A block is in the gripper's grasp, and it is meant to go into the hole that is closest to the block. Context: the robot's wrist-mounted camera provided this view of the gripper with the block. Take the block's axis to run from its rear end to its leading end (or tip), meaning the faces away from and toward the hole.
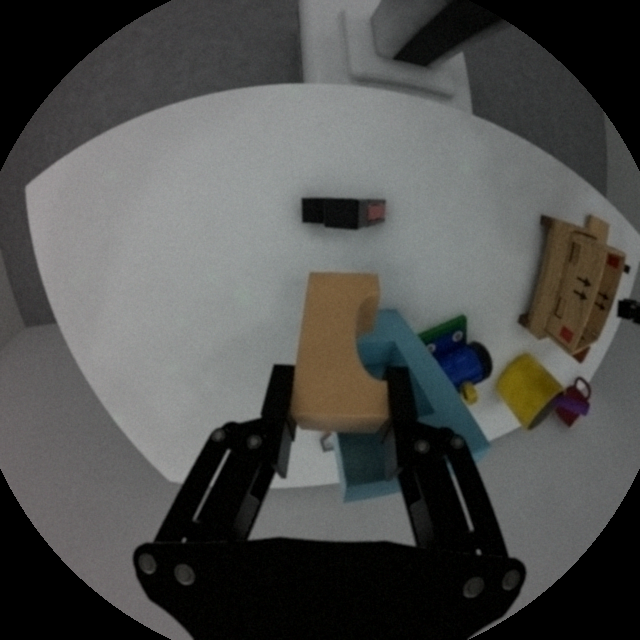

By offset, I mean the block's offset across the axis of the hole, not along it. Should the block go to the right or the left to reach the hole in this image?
The right
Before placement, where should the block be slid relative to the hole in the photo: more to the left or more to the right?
It should be slid more to the right.
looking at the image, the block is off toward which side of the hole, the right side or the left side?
the left side
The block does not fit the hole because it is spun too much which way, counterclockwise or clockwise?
clockwise
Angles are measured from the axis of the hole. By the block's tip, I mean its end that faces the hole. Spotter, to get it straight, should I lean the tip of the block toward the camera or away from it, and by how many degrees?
Toward the camera, 24.1°
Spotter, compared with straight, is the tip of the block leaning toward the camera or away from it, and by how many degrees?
Away from the camera, 24.1°
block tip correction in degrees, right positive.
3.3
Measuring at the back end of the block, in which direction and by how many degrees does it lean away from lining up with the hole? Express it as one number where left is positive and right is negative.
-3.3°
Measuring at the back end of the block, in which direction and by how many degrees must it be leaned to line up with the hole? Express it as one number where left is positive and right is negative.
+3.3°
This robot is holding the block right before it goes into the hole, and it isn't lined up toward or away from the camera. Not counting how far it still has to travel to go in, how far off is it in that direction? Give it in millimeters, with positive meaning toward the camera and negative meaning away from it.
+15 mm
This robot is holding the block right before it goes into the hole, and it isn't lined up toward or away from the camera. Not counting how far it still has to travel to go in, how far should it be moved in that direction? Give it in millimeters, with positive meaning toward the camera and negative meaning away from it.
-15 mm
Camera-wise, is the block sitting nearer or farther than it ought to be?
nearer
